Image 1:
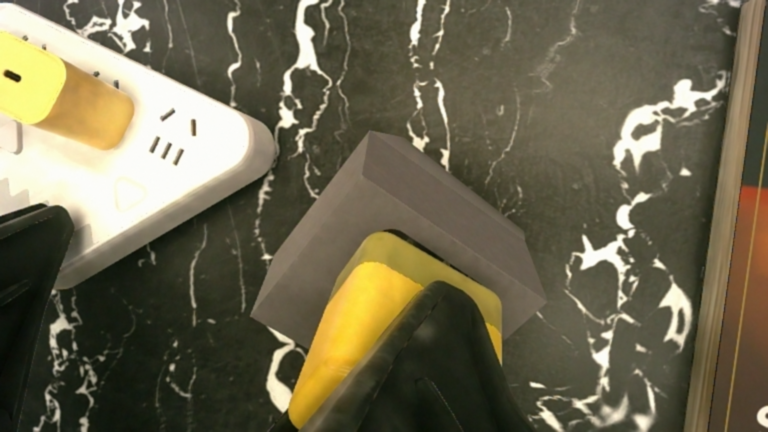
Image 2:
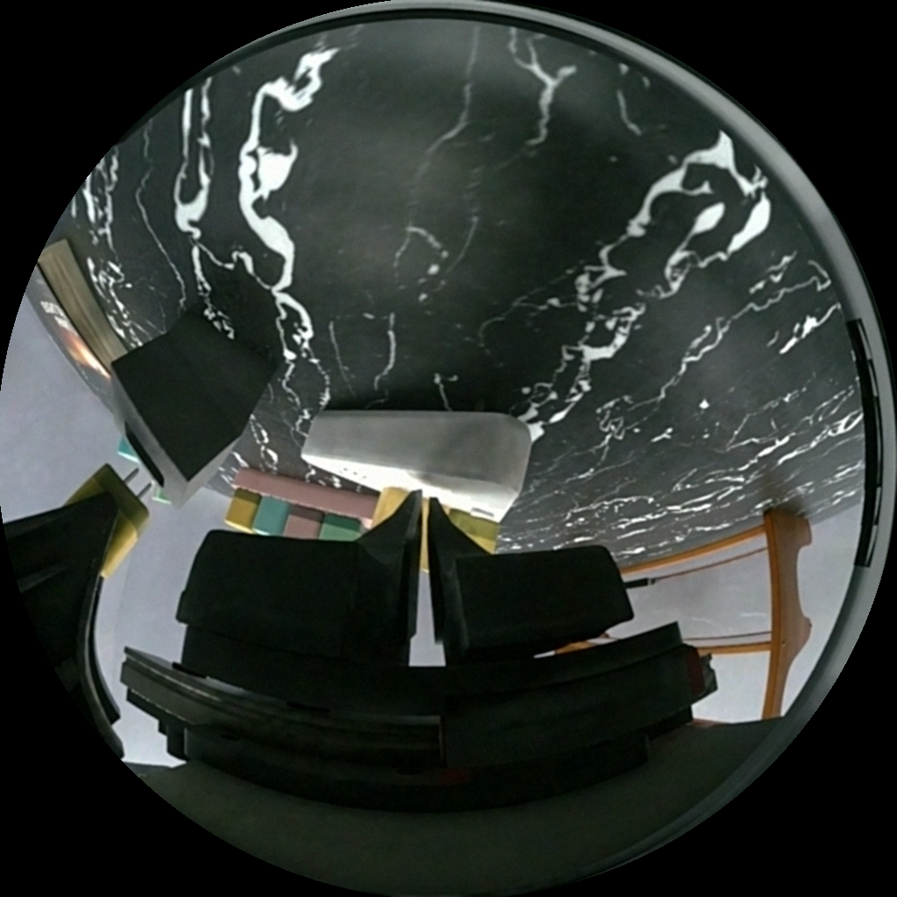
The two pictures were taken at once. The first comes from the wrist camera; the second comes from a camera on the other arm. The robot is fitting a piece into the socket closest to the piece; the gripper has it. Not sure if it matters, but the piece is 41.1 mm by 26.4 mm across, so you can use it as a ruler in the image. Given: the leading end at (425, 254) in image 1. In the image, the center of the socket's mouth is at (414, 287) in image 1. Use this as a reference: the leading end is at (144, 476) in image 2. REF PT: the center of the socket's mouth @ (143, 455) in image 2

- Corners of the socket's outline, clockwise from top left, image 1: (387, 221), (493, 292), (439, 344), (336, 281)
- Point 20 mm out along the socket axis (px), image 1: (416, 328)
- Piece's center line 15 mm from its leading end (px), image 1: (418, 287)
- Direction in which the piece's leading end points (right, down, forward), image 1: [0.18, -0.55, 0.81]
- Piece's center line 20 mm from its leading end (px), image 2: (123, 498)
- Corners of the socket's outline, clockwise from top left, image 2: (123, 417), (165, 477), (163, 490), (125, 437)
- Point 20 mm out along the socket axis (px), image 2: (118, 477)
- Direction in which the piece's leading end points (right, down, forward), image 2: [0.10, -0.54, 0.83]
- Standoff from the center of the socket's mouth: 4.3 mm
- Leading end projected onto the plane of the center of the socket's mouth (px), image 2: (149, 472)
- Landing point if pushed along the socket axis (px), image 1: (424, 246)
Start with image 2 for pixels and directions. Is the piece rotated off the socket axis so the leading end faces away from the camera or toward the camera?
Away
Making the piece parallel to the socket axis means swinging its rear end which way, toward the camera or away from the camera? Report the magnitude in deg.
Away, 9.9°
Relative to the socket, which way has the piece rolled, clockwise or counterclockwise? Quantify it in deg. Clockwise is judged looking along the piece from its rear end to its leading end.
Counterclockwise, 6.1°
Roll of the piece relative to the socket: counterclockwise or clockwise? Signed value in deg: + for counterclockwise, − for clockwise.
+6.1
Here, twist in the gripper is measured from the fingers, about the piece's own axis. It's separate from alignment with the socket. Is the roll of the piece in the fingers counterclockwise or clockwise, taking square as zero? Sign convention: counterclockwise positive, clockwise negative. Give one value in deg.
+7.8
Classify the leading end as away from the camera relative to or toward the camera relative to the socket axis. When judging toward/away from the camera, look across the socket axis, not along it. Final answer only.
Away
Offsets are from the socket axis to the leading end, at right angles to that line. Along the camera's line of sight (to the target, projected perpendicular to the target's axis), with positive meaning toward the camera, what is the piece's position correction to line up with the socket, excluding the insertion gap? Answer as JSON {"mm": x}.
{"mm": 11.6}
